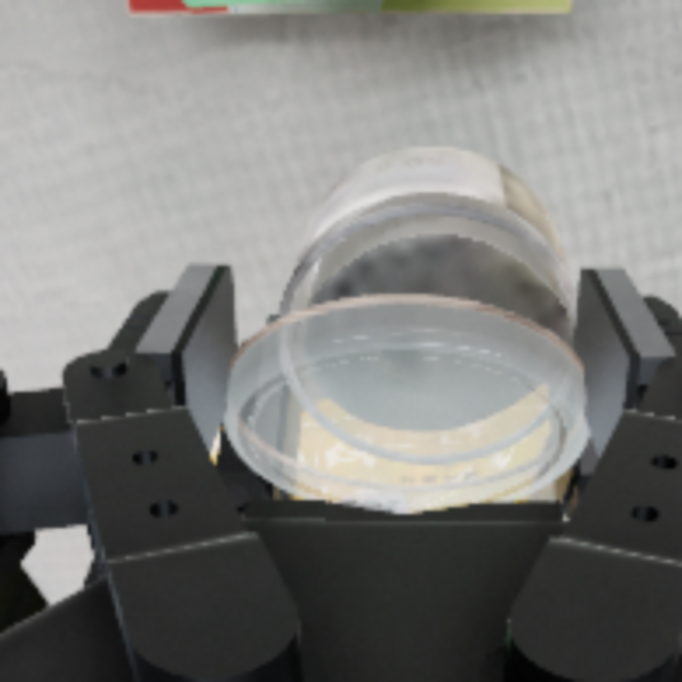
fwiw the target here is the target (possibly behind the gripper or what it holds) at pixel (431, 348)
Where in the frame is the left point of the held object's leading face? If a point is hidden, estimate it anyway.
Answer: (226, 400)

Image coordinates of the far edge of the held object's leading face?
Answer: (410, 486)

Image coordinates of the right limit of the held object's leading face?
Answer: (590, 404)

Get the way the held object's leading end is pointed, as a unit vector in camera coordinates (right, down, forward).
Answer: [0.02, -0.70, 0.71]

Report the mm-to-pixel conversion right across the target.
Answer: 5.3

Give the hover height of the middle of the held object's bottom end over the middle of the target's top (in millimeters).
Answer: 18.3

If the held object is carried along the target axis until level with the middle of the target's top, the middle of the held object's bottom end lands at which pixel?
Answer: (408, 347)

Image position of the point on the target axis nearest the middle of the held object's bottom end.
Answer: (432, 405)

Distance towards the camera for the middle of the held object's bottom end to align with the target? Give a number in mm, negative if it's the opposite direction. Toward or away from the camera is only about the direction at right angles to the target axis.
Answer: -0.1

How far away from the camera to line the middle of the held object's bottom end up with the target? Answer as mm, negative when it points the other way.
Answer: 0.1

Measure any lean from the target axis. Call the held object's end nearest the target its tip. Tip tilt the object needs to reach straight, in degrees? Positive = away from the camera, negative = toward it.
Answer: +22°

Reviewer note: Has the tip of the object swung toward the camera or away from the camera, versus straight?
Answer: The tip has swung 22° toward the camera.

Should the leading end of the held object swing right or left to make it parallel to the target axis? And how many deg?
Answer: 1° left

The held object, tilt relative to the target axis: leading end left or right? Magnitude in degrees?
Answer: 1° right

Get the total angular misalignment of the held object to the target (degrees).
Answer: 22
